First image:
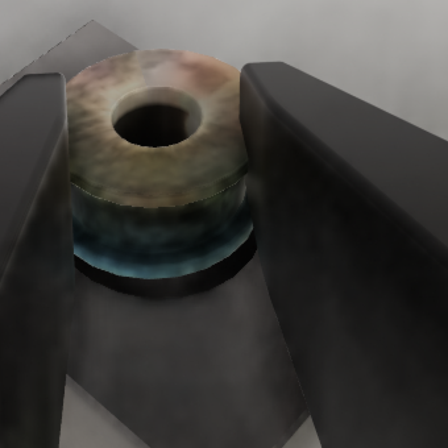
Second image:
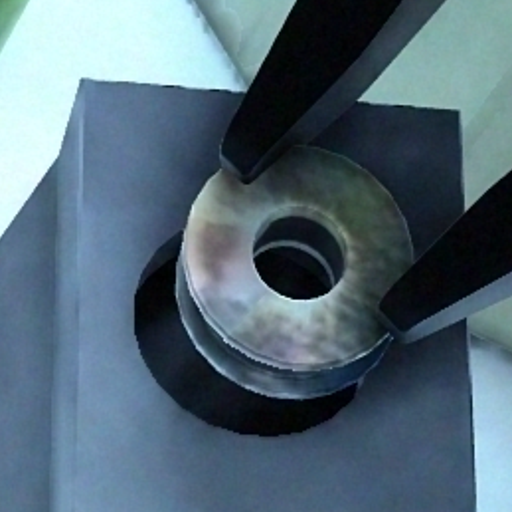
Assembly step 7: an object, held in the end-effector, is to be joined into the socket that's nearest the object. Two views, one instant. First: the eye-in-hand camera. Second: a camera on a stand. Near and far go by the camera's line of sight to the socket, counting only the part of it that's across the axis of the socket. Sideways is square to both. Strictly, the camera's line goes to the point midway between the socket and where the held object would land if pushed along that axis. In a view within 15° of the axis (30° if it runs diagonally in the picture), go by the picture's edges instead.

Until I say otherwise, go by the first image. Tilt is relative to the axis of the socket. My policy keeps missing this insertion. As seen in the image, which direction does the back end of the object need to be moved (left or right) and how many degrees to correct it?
Right, 7 degrees
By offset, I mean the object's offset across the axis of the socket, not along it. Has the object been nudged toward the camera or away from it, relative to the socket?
Toward it
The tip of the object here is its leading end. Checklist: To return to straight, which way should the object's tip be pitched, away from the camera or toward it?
The tip should be pitched 5° away from the camera.
